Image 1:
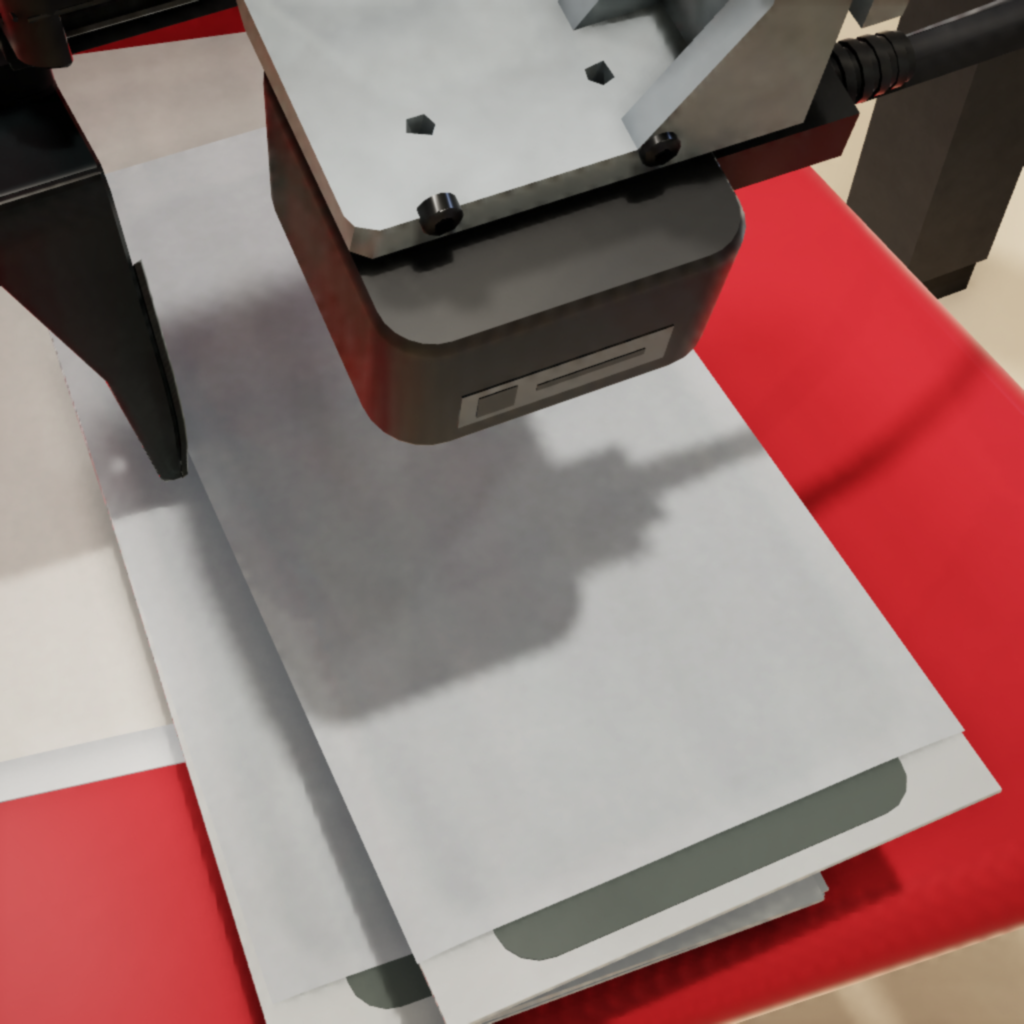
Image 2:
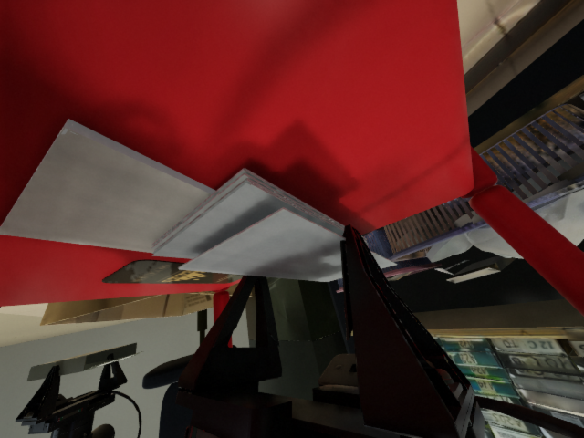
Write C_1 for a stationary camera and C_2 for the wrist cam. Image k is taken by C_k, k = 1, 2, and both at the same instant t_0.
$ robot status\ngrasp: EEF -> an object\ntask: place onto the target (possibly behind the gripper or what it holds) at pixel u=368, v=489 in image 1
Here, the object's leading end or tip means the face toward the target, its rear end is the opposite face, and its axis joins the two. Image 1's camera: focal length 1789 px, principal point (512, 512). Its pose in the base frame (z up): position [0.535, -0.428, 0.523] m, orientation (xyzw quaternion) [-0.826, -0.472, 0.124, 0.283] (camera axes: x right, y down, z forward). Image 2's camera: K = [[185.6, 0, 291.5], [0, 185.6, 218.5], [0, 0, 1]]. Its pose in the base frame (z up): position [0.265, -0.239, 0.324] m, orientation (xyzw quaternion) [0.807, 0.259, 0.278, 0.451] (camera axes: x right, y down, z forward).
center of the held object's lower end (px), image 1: (471, 448)
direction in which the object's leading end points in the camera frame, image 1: [0.01, 0.62, 0.78]
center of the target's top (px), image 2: (292, 249)
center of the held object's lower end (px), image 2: (318, 265)
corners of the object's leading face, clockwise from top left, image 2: (177, 267), (283, 207), (397, 263), (327, 281)
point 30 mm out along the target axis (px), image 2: (301, 286)
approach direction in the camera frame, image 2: [-0.21, -0.87, 0.44]
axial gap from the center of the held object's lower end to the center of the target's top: 17.4 mm
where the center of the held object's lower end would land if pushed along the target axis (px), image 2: (312, 245)
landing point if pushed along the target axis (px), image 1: (466, 511)

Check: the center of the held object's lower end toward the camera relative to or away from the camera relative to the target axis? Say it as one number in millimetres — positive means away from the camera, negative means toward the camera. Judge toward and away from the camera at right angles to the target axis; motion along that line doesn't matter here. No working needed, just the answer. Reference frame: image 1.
-3.9

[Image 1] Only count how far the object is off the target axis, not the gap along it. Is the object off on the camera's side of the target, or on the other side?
the camera's side

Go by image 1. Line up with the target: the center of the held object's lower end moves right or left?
left

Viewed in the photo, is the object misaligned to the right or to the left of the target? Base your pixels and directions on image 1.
Right

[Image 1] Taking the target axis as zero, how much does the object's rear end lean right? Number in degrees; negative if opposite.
-4

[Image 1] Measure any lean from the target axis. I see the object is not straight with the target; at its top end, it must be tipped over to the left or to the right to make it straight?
It must be tipped to the right.

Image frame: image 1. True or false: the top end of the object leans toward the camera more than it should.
False

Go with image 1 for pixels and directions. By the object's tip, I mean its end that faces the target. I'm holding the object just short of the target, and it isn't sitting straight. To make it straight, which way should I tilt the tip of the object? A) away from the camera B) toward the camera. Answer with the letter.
A

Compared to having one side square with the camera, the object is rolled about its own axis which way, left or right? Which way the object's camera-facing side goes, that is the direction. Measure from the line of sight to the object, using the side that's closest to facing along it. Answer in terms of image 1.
right

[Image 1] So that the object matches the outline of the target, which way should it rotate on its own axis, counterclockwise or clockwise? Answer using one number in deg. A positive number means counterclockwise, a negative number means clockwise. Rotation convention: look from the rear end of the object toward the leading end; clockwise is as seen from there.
-3

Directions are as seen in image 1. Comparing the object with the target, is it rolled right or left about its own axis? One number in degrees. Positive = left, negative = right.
-3
